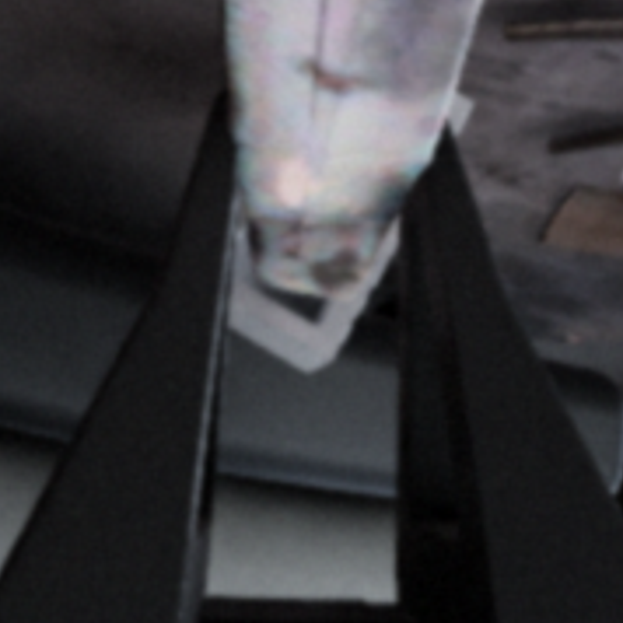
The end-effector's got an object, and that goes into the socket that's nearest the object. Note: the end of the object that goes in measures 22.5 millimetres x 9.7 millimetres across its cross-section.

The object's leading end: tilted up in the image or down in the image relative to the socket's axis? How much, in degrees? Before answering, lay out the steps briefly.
Leading end at [305, 274]
50 mm back along its center line: [314, 213]
If it were straight, that would be at [356, 220]
The difference has a component of 5.6 px up in the image
At about 5.64 px/mm, that's 5.6 / 5.64 = 1.0 mm
Its tail end leans asin(1.0 / 50) = 1° that way, so its leading end points down in the image
Answer: down, 1°

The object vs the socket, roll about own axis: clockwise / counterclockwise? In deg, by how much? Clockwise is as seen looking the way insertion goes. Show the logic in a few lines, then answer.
Across its leading end, its midline runs from [258, 265] to [352, 283]
Matched to the socket, that would run from [264, 251] to [347, 297]
So it's rolled about 19° counterclockwise
Answer: counterclockwise, 19°

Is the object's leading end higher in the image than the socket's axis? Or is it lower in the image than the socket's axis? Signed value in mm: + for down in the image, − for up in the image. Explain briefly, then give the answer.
Leading end at [305, 274], socket at [282, 271]
Gap along the axis ≈ 9.8 mm
Pushed straight in, it lands at [298, 282]
Its miss has a component of 9.8 px down in the image
Scale that way ≈ 4.21 px/mm
Offset = 9.8 / 4.21 = 2.3 mm
Answer: 2.3

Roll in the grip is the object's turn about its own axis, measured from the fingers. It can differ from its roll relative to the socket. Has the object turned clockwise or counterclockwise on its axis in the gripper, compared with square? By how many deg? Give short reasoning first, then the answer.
Across its leading end, its midline runs from [258, 265] to [352, 283]
Square in the fingers, that would run from [257, 272] to [353, 275]
So it's rolled about 9° clockwise
Answer: clockwise, 9°
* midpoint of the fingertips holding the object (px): [327, 107]
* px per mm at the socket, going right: 4.3
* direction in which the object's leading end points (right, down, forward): [-0.05, 0.38, 0.92]
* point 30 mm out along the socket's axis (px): [305, 243]
